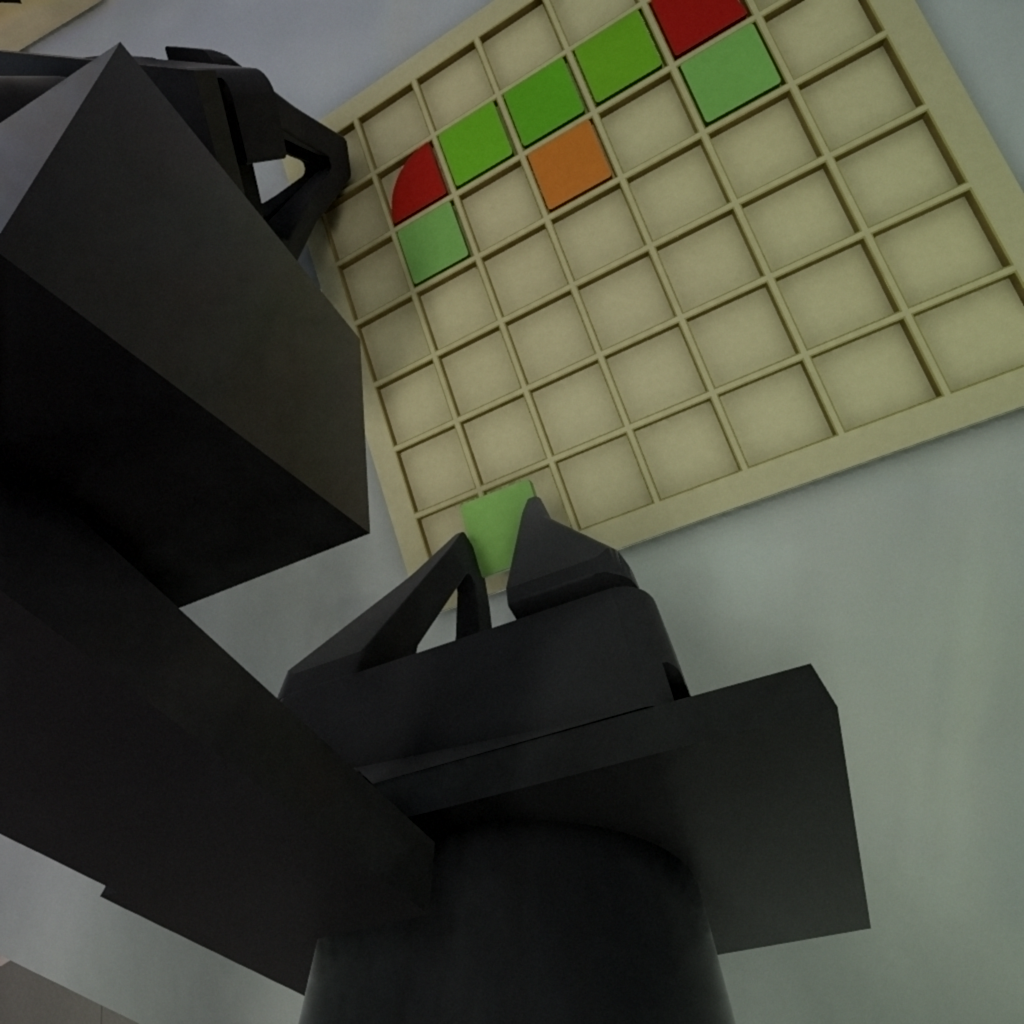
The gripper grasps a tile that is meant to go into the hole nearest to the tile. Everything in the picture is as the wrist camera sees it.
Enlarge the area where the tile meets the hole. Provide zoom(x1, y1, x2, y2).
zoom(420, 450, 680, 710)
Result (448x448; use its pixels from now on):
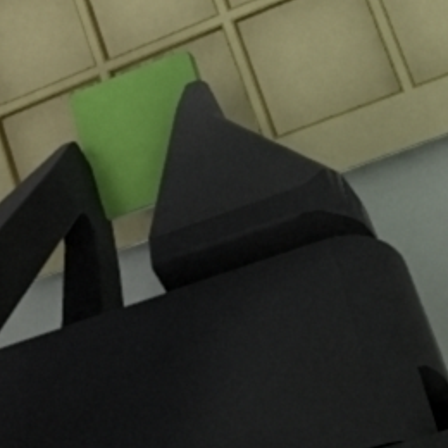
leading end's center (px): (151, 137)
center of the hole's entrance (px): (183, 105)
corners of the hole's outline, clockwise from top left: (108, 71), (221, 25), (262, 141), (146, 184)
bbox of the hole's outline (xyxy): [108, 25, 262, 184]
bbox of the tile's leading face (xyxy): [75, 52, 233, 222]
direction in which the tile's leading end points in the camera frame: [0.33, 0.15, 0.93]
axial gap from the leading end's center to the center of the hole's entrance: 23.5 mm
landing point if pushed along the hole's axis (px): (186, 140)

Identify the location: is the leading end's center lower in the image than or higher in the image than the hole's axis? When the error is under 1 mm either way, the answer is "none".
lower

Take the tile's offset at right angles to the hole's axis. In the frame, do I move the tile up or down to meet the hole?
up

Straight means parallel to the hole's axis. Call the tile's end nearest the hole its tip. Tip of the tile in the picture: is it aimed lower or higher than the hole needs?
lower

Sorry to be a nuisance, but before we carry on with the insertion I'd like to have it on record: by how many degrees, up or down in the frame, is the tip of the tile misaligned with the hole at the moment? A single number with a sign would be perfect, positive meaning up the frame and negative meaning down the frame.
-5°

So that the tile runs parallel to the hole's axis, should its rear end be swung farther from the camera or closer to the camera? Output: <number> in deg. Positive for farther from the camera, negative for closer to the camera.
-3

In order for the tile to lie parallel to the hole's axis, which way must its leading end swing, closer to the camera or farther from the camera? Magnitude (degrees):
farther, 3 degrees

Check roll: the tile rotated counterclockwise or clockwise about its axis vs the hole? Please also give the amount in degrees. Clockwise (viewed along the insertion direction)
clockwise, 1 degree

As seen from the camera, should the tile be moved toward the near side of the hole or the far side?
far

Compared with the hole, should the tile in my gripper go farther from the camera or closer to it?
It should go farther from the camera.
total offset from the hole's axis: 7.4 mm
